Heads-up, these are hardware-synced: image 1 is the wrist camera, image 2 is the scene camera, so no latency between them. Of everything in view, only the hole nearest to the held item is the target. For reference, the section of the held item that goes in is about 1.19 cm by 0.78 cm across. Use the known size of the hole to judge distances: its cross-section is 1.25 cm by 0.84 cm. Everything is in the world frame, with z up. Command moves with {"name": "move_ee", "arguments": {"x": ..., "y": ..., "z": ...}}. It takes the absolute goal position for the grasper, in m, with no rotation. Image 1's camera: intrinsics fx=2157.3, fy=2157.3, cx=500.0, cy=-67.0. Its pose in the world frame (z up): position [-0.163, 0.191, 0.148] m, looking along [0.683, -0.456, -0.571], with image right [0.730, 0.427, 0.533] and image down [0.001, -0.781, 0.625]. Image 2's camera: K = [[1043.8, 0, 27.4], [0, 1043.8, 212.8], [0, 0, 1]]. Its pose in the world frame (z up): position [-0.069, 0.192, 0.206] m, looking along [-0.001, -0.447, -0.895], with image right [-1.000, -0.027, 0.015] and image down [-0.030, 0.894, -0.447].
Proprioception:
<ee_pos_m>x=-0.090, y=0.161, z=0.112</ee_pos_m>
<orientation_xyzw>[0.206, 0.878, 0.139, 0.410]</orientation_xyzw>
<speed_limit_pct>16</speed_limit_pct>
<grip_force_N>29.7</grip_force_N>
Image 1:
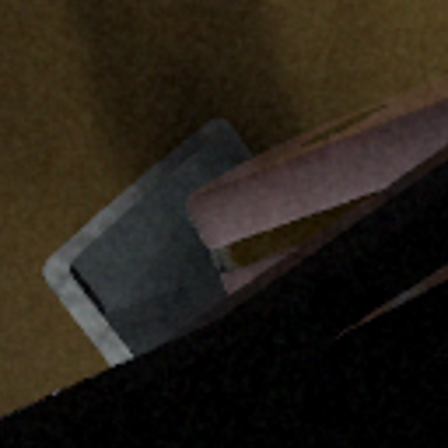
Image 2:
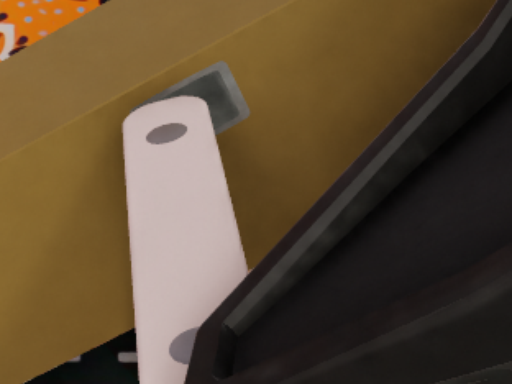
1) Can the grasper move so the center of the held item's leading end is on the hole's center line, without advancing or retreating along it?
{"name": "move_ee", "arguments": {"x": -0.094, "y": 0.160, "z": 0.112}}

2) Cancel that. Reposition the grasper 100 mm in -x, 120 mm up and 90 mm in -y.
{"name": "move_ee", "arguments": {"x": -0.190, "y": 0.071, "z": 0.232}}
